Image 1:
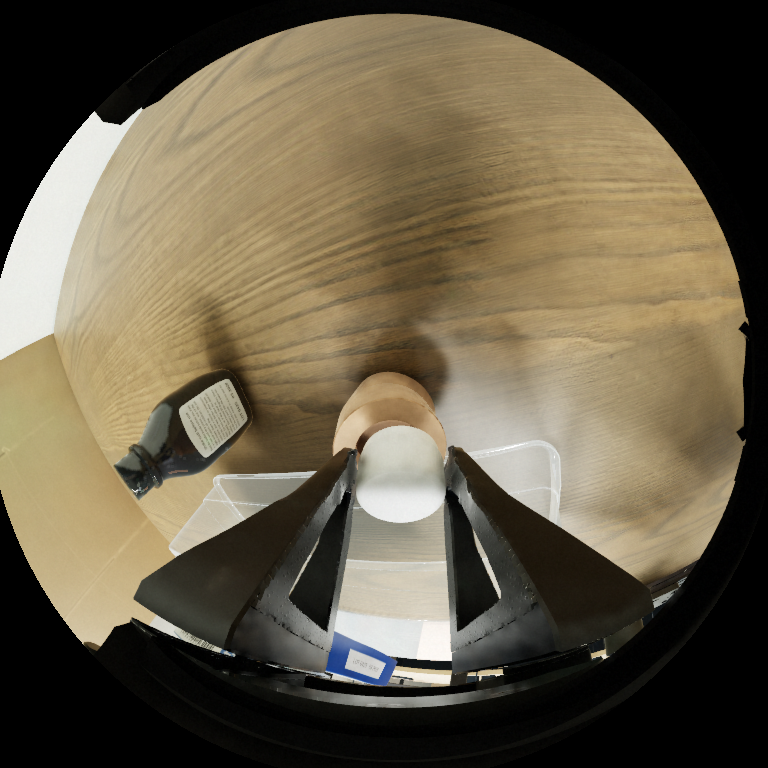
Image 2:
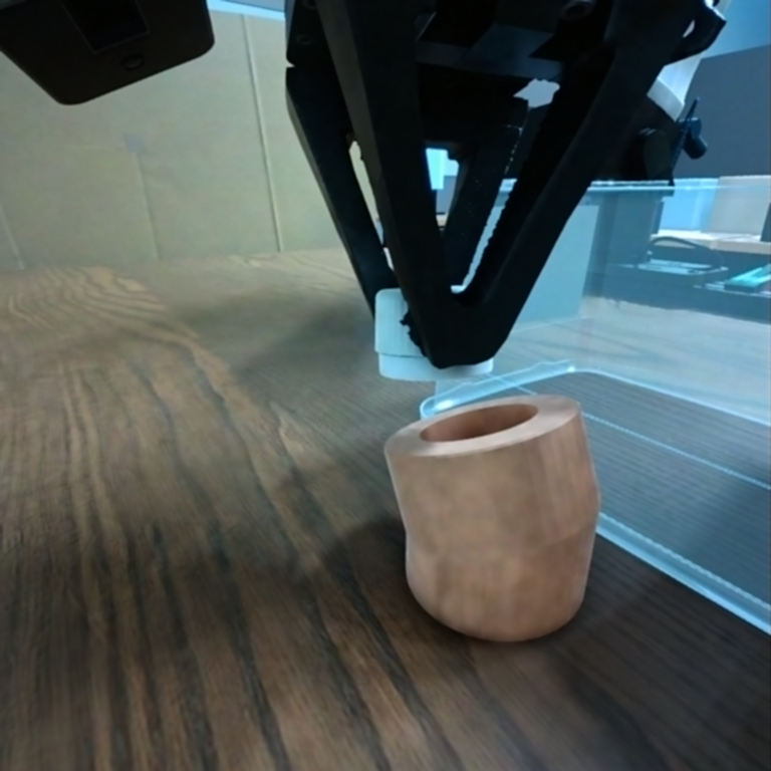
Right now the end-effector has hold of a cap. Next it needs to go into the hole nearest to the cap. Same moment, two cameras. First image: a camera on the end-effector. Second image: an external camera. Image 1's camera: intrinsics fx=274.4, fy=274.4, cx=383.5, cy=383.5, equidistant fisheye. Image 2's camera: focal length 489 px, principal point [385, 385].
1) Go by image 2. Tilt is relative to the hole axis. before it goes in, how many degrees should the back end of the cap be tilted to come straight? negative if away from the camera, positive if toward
-3°

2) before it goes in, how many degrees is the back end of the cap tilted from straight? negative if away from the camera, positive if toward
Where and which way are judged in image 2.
+3°
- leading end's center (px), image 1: [400, 456]
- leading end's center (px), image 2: [435, 371]

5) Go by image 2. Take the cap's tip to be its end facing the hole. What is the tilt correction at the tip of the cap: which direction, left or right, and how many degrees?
Right, 13°
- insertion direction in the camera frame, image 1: [-0.07, -0.25, 0.97]

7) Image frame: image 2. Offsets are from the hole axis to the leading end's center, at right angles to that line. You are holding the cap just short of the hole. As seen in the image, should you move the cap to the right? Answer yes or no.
Yes

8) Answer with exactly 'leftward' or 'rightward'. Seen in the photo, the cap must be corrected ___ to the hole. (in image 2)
rightward
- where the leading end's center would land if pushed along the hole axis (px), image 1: [396, 438]
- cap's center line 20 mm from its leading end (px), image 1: [401, 496]
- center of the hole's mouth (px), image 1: [390, 453]
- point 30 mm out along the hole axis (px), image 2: [449, 309]
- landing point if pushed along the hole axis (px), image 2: [449, 428]
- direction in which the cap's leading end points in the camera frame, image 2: [0.04, 0.98, 0.18]
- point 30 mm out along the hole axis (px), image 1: [398, 494]
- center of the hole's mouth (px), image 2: [477, 421]
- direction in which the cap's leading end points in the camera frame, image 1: [0.04, -0.43, 0.90]

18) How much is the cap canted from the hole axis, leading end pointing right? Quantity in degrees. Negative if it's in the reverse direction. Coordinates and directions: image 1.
9
